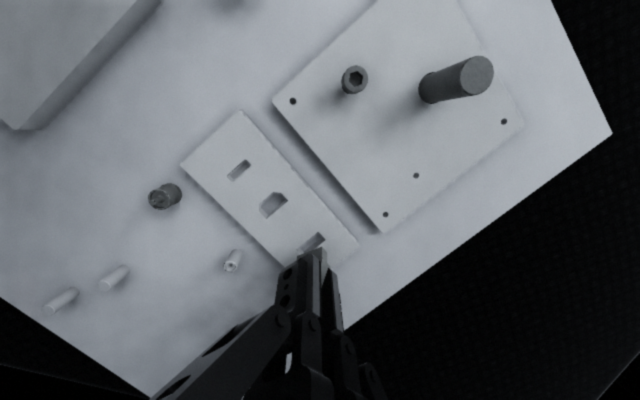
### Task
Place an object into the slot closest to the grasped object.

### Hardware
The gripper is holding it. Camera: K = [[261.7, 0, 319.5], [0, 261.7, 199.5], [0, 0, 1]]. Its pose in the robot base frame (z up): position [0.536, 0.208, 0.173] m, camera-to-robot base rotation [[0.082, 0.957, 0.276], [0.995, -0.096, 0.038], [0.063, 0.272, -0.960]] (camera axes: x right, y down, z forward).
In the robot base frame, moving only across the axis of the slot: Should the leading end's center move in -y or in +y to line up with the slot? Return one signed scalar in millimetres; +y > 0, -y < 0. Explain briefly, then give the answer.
Move right ≈ -0.4 mm, along [0.03, 1.00, 0.00]
Move away from the camera ≈ -1.6 mm, along [1.00, -0.03, 0.00]
y: -0.4 × 1.0 + -1.6 × -0.03 = -0.4 mm
Final answer: -0.4
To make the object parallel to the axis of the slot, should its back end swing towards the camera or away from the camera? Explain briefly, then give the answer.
Leading end at (311, 254)
10 mm back along its center line: (311, 267)
If it were straight, that would be at (312, 262)
The difference has a component of 5.2 px away from the camera
At about 1.52 px/mm, that's 5.2 / 1.52 = 3.4 mm
Its back end leans asin(3.4 / 10) = 20° that way, so its leading end points towards the camera
Final answer: towards
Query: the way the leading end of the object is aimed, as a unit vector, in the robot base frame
[-0.34, 0.11, -0.93]
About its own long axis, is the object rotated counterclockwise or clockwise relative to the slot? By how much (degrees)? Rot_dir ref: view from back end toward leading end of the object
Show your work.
Across its leading end, its midline runs from (299, 259) to (324, 249)
Matched to the slot, that would run from (301, 260) to (323, 248)
So it's rolled about 10° clockwise
Final answer: clockwise, 10°
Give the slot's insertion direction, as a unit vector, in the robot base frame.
[0.00, 0.00, -1.00]
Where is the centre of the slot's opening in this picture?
(310, 245)
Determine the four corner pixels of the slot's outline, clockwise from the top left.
(295, 250), (318, 231), (325, 239), (303, 257)
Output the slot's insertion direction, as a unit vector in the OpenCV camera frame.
[-0.06, -0.27, 0.96]
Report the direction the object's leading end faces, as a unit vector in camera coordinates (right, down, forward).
[0.02, -0.59, 0.81]
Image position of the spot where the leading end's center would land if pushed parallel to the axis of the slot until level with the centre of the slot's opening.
(311, 247)
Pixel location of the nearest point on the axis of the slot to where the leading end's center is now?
(311, 252)
